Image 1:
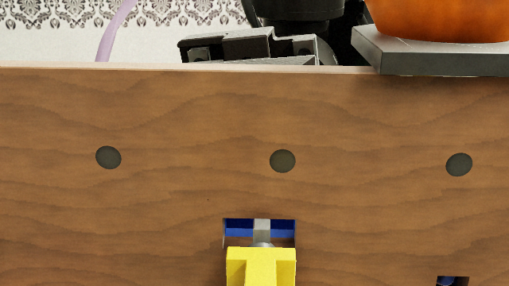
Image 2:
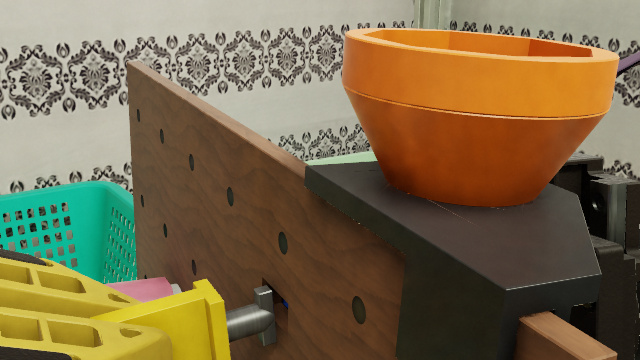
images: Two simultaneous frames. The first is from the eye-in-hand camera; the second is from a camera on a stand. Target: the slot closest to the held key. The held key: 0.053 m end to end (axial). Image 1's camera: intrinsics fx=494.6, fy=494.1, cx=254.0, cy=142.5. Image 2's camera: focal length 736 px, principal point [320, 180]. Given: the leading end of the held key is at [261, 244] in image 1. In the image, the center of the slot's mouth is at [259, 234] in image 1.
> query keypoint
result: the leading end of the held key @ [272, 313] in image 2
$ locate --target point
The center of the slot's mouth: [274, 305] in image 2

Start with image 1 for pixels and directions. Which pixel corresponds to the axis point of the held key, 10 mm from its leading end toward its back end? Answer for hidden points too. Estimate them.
[260, 273]
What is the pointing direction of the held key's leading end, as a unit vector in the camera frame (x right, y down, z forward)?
[0.02, -0.48, 0.88]
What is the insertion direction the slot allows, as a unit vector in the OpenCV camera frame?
[0.03, -0.39, 0.92]
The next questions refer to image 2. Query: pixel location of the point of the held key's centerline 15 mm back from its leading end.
[219, 329]
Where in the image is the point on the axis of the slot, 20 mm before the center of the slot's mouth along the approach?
[203, 319]
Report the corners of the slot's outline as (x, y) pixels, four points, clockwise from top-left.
[262, 277], [288, 304], [287, 334], [262, 305]
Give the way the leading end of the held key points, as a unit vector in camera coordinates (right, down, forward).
[0.89, -0.20, 0.40]
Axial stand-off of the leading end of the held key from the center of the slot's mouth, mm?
1.0 mm
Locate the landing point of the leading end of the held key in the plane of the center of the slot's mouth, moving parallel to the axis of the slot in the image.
[275, 313]
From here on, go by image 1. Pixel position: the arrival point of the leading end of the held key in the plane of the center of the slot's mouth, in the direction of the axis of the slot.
[261, 242]
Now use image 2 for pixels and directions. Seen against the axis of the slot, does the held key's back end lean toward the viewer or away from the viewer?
Away
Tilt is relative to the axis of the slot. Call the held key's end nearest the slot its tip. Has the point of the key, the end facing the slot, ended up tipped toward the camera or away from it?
Toward the camera
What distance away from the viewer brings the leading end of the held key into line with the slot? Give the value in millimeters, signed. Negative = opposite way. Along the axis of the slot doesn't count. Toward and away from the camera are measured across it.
-0.5
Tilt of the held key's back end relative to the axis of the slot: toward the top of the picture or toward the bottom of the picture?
Down
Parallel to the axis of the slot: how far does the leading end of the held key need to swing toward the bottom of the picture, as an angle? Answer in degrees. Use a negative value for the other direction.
5
